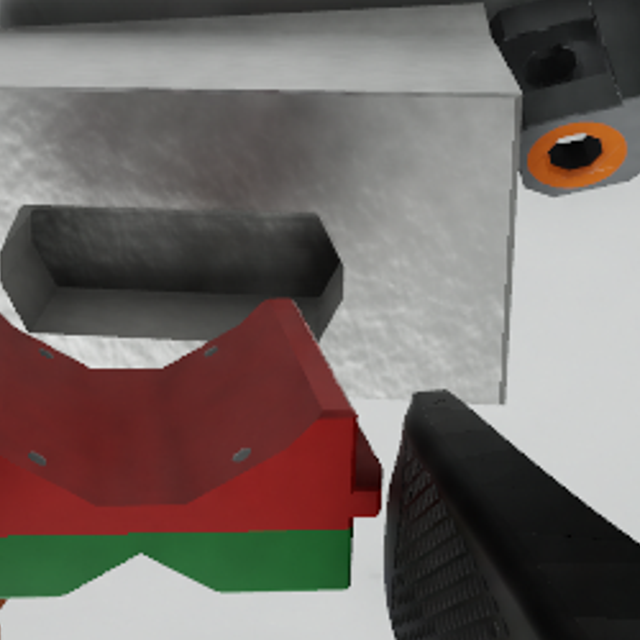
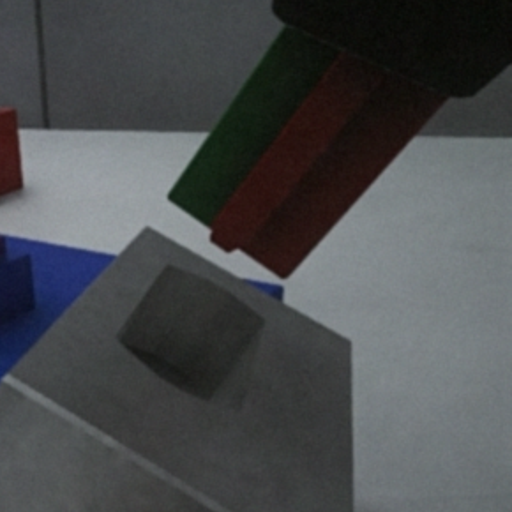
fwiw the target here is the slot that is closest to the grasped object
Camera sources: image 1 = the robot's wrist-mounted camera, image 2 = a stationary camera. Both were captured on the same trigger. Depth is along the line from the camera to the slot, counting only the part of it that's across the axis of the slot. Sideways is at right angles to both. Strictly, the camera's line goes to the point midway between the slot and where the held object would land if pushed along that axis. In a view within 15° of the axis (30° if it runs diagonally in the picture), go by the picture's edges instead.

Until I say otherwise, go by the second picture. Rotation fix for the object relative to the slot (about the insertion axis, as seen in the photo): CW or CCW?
CCW
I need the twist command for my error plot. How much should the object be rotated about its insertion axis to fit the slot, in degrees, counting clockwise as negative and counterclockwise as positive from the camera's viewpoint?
2°
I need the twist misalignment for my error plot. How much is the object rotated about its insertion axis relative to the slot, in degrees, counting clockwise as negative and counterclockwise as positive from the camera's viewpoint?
-2°
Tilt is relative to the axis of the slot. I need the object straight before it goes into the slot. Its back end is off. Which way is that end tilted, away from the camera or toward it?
Toward the camera.
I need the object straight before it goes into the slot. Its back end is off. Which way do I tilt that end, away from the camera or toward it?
Away from the camera.
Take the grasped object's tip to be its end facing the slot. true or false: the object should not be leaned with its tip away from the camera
true
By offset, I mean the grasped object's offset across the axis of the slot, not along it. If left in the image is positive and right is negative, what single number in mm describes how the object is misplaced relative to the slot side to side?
+3.7 mm
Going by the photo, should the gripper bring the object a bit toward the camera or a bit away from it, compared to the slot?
A bit toward the camera, 1.5 mm.
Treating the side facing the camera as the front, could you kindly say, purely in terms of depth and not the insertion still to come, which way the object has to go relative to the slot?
Toward the front
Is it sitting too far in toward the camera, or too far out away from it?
Too far out away from it
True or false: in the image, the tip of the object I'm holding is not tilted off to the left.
False
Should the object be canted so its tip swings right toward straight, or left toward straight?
Right
